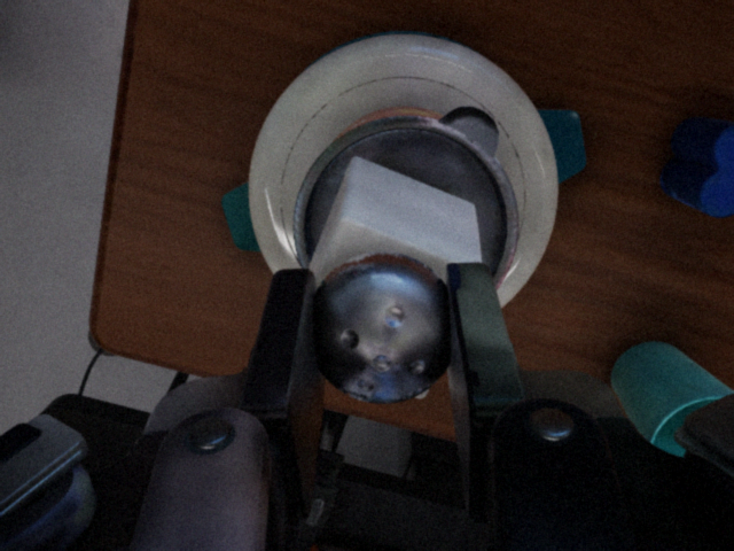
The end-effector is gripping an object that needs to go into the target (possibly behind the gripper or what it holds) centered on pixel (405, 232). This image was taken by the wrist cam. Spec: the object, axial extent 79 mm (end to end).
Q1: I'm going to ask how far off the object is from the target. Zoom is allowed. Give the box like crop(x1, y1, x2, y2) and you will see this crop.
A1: crop(200, 70, 620, 490)
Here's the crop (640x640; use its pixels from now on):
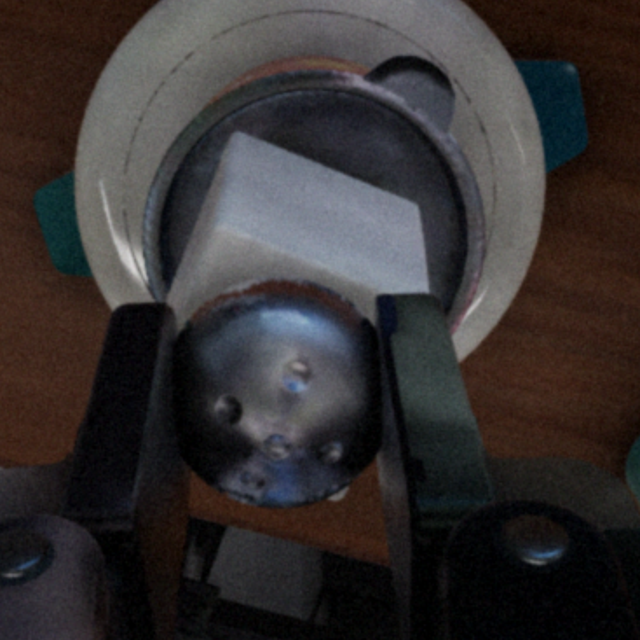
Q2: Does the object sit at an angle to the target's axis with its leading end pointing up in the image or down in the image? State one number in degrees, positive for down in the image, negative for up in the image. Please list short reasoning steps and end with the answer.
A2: Leading end at (289,257)
50 mm back along its center line: (283,341)
If it were straight, that would be at (284,356)
The difference has a component of 14.6 px up in the image
At about 7.31 px/mm, that's 14.6 / 7.31 = 2.0 mm
Its back end leans asin(2.0 / 50) = 2° that way, so its leading end points down in the image
Answer: 2
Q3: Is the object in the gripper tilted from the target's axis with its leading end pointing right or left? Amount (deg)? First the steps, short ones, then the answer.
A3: Leading end at (289,257)
50 mm back along its center line: (283,341)
If it were straight, that would be at (284,356)
The difference has a component of 1.8 px left
At about 7.76 px/mm, that's 1.8 / 7.76 = 0.2 mm
Its back end leans asin(0.2 / 50) = 0° that way
Answer: 0°
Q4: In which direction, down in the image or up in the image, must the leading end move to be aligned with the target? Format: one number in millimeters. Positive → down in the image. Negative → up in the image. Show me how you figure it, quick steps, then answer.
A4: Leading end at (289,257), target at (312,246)
Gap along the axis ≈ 10.2 mm
Pushed straight in, it lands at (289,243)
Its miss has a component of 2.9 px up in the image
Scale that way ≈ 5.18 px/mm
Offset = 2.9 / 5.18 = 0.6 mm
Answer: 0.6
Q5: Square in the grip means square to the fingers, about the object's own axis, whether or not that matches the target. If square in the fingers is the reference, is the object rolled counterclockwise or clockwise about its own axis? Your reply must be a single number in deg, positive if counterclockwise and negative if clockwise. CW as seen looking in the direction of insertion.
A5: -25
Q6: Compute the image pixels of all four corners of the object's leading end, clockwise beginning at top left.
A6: (232,127), (421,204), (342,379), (163,308)
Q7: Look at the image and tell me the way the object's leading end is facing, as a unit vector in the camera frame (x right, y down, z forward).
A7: [0.05, -0.27, 0.96]
